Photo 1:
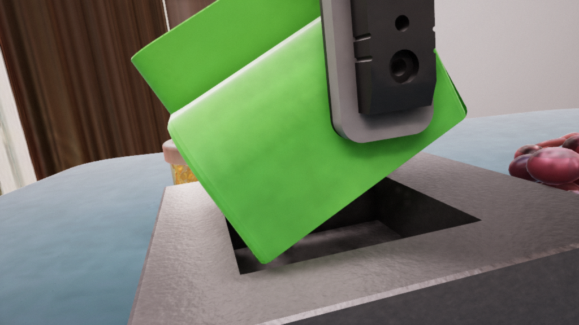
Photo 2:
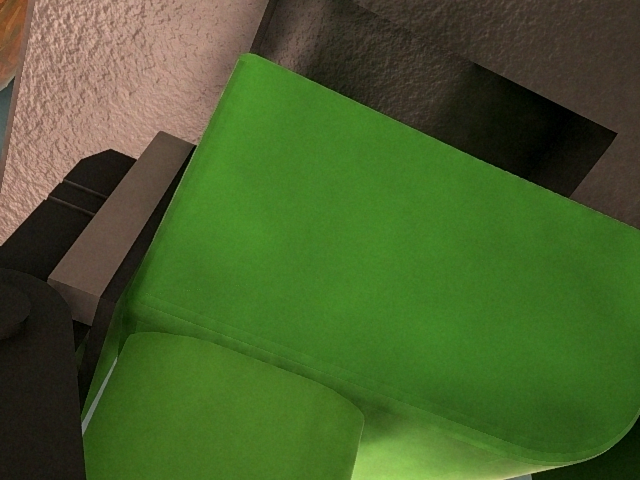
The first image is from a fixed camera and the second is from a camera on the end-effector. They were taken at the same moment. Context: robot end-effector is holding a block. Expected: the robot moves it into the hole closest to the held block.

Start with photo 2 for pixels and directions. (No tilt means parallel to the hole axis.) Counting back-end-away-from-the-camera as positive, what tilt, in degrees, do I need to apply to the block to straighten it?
-25 degrees
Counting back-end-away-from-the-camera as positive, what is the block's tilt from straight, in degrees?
25 degrees
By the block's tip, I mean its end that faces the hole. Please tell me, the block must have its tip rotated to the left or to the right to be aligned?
To the left.
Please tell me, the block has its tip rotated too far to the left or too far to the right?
Too far to the right.
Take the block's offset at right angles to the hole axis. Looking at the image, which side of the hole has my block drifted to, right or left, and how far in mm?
Right, 1.0 mm
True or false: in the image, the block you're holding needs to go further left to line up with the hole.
True
